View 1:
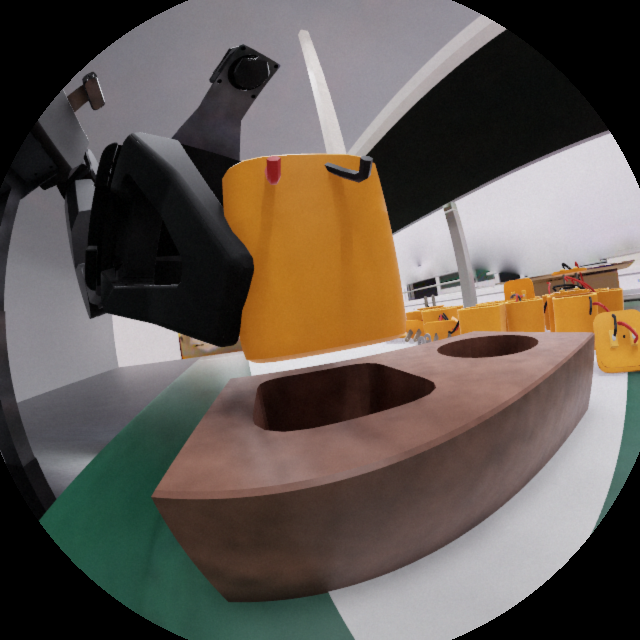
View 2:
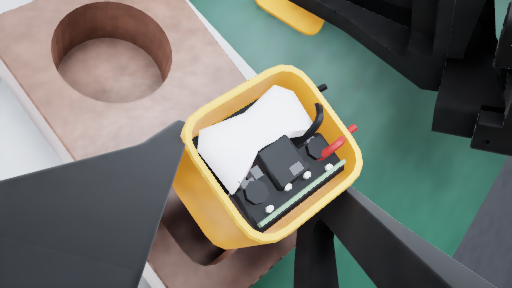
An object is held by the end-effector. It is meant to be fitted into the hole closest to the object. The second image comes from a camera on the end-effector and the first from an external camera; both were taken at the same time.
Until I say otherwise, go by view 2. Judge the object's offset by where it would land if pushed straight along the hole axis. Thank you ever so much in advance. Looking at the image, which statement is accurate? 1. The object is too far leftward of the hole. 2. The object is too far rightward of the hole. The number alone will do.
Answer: 2

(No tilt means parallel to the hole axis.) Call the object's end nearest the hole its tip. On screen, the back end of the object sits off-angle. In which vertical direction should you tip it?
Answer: Up

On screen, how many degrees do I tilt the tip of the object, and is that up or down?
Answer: 2°, down

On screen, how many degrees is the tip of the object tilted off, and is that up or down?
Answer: 2°, up

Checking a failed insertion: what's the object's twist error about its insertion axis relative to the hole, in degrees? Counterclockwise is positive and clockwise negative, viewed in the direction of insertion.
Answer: -2°

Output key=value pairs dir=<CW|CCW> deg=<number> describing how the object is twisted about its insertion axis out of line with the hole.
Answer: dir=CW deg=2

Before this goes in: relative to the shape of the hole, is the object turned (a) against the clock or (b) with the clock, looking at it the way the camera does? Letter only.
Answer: b
